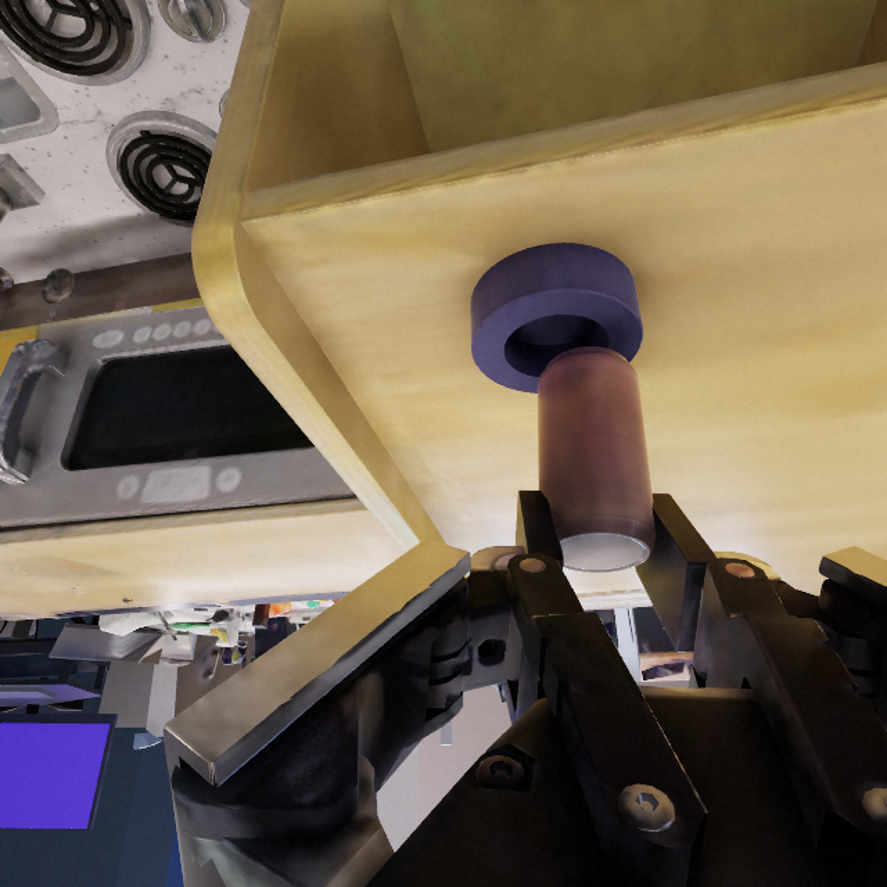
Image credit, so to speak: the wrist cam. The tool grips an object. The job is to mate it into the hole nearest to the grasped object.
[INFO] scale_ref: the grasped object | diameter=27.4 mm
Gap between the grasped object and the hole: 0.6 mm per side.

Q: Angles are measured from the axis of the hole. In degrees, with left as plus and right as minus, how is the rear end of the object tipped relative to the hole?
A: +3°
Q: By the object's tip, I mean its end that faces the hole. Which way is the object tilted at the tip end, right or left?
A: Right
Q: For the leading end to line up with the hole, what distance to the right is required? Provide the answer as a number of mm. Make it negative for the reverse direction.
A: -7.5
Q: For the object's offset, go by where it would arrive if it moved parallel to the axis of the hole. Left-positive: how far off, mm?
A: -7.5 mm
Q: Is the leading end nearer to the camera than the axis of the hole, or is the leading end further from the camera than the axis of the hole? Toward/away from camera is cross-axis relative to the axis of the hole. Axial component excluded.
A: further
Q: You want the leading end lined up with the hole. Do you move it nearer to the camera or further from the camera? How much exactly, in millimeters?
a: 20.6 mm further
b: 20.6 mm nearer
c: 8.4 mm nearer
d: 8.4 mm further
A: c
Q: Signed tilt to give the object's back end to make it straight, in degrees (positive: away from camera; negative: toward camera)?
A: +5°
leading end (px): [586, 374]
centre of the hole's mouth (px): [556, 348]
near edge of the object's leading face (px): [584, 345]
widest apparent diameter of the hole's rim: 106 px
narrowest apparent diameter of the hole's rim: 62 px
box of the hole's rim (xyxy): [503, 314, 609, 377]
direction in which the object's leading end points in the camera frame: [0.07, -0.84, 0.54]
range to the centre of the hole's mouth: 18.4 cm
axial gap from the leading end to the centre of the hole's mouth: 4.2 mm
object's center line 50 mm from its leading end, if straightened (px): [607, 544]
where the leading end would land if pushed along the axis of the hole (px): [585, 362]
